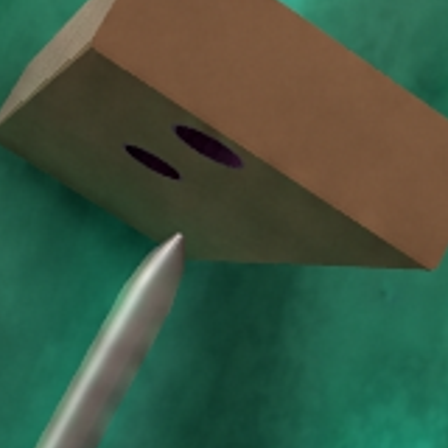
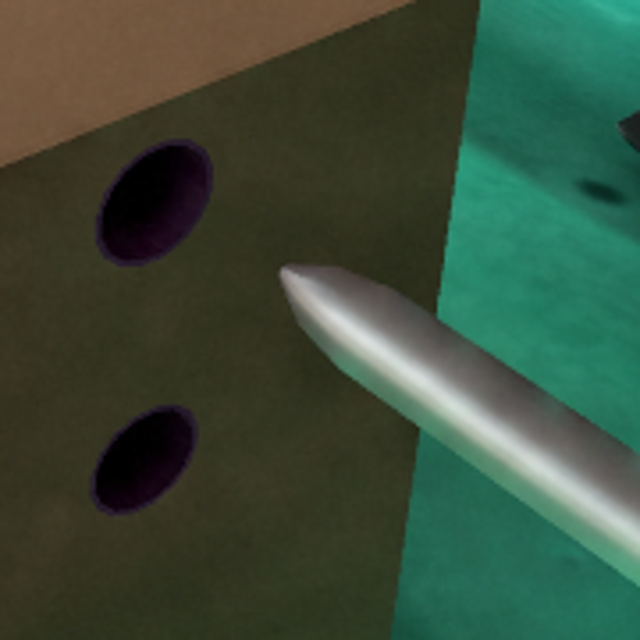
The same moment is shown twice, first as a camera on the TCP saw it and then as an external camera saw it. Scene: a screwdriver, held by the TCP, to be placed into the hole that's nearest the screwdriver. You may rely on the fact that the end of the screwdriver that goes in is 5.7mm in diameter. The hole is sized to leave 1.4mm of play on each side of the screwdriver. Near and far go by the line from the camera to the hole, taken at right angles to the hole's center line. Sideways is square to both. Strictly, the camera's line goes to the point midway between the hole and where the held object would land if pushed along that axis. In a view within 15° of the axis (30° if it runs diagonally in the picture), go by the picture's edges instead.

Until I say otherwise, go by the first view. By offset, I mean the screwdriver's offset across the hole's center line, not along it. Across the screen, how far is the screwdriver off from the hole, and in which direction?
2.3 mm to the right
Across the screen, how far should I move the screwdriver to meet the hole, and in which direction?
2.3 mm to the left
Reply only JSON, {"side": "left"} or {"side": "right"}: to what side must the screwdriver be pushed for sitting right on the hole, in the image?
{"side": "left"}
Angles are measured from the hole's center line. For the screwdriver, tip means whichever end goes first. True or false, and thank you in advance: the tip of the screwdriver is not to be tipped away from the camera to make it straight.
True
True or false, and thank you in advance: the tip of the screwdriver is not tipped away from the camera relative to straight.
False
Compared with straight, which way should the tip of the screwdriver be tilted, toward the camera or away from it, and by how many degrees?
Toward the camera, 5°
